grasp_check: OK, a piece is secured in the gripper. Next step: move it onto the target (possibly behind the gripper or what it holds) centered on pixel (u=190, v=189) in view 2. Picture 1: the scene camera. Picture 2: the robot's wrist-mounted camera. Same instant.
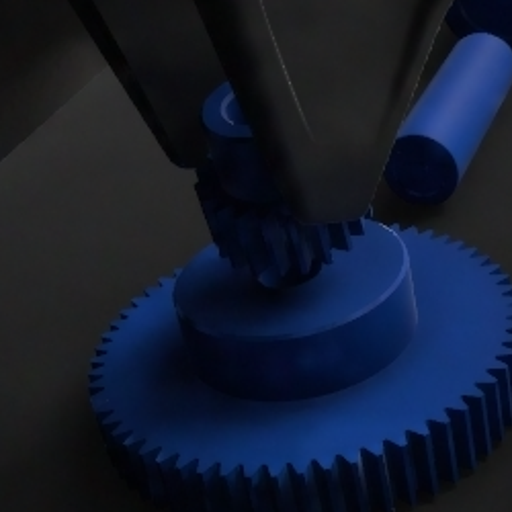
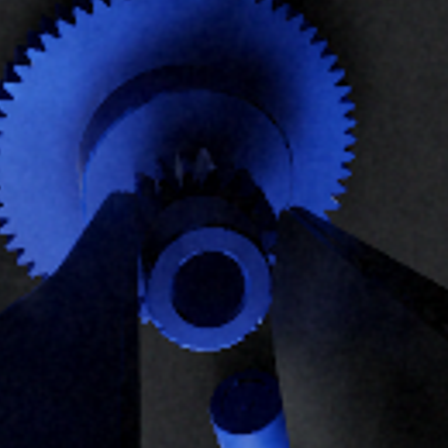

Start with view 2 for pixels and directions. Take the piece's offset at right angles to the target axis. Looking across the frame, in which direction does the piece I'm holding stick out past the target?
To the left.

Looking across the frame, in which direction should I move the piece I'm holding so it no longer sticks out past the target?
To the right.

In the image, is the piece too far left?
Yes

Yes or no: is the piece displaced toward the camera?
No

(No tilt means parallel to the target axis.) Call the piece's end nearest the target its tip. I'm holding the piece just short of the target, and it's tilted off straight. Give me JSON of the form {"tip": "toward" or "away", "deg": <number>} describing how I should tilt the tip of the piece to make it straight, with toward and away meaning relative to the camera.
{"tip": "toward", "deg": 12.6}

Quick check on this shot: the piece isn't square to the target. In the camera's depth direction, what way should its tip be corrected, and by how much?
Toward the camera, 12.6°

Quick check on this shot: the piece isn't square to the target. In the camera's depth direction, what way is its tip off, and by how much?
Away from the camera, 12.6°
